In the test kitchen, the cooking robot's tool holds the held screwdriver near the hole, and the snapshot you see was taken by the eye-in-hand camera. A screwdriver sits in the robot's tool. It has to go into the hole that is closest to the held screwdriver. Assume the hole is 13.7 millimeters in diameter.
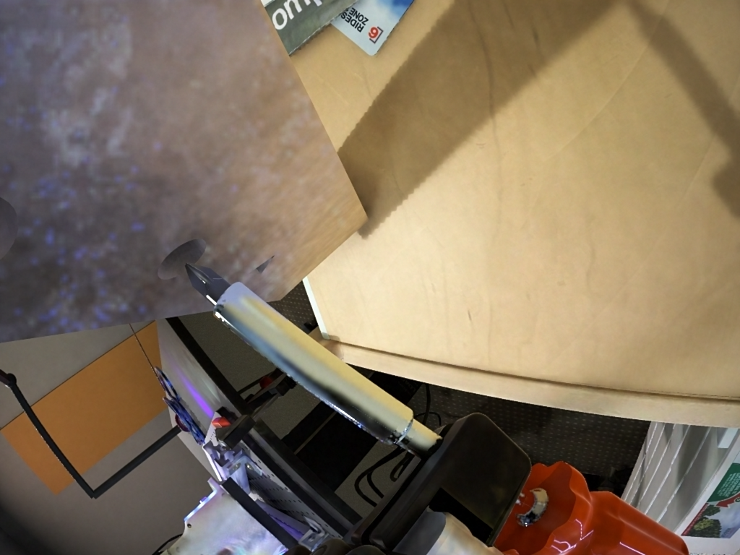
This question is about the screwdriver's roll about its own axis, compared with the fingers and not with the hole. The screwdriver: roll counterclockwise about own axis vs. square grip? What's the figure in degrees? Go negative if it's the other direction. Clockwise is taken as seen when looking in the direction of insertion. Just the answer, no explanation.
-34
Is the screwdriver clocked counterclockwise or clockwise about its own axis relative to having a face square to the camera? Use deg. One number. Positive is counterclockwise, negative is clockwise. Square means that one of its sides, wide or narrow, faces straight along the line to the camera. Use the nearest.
30
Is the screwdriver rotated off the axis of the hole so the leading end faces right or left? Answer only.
left
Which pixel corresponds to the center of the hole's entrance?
(182, 259)
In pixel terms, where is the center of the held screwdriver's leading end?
(186, 264)
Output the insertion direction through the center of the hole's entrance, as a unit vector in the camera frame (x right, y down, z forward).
[-0.66, -0.75, 0.06]
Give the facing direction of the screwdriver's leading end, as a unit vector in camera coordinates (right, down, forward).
[-0.80, -0.60, 0.00]
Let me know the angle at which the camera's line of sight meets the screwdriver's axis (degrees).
66
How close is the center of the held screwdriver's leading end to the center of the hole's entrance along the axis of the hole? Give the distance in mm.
1.6 mm
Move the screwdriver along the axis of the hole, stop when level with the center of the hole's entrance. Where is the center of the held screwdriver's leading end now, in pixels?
(182, 258)
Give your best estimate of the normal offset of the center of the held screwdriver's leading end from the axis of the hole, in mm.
0.3
